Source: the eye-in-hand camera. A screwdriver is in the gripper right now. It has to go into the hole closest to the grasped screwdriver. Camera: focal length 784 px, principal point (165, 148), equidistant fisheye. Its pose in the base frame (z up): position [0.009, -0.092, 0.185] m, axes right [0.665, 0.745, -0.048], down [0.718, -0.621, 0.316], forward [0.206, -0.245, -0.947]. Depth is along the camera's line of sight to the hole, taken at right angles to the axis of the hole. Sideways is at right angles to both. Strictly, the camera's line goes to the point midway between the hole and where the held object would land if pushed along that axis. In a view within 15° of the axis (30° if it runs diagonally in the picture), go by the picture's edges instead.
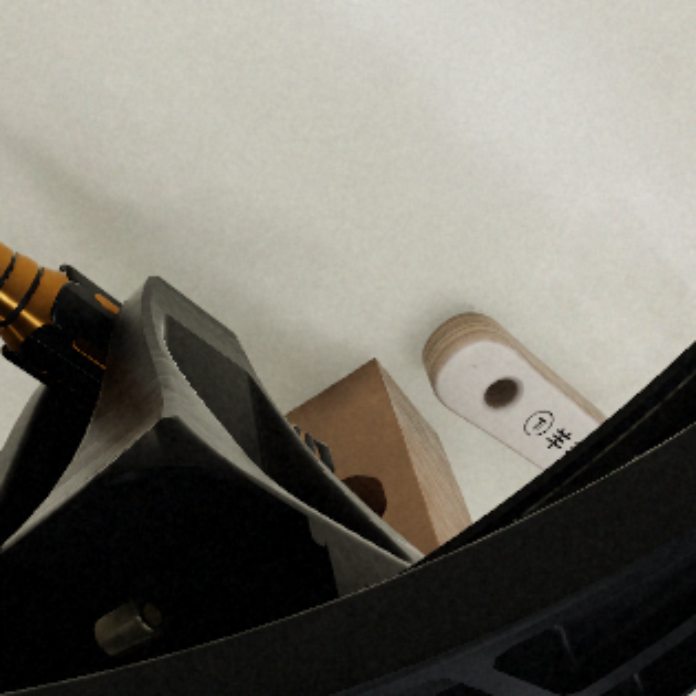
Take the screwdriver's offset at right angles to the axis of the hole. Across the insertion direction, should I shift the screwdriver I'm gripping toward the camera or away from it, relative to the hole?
I should shift it away from the camera.

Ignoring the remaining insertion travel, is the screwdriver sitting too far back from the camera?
No.

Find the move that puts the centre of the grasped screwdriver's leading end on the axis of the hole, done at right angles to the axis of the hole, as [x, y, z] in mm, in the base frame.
[-0.2, -5.0, -16.1]

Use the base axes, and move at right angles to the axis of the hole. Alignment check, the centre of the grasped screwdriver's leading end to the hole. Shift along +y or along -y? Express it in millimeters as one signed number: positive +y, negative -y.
-5

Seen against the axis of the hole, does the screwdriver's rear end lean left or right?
Left

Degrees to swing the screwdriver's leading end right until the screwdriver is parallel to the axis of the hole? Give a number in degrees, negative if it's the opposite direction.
-10

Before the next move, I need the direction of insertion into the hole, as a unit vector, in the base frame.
[1.00, -0.05, 0.00]
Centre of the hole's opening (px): (343, 515)
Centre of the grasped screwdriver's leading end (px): (300, 485)
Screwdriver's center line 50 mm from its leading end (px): (106, 360)
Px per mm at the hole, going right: 4.2
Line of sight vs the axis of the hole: 49°
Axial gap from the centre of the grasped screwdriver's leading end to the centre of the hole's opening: 29 mm
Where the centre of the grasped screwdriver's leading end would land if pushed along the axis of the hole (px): (371, 555)
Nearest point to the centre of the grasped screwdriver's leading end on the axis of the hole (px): (274, 447)
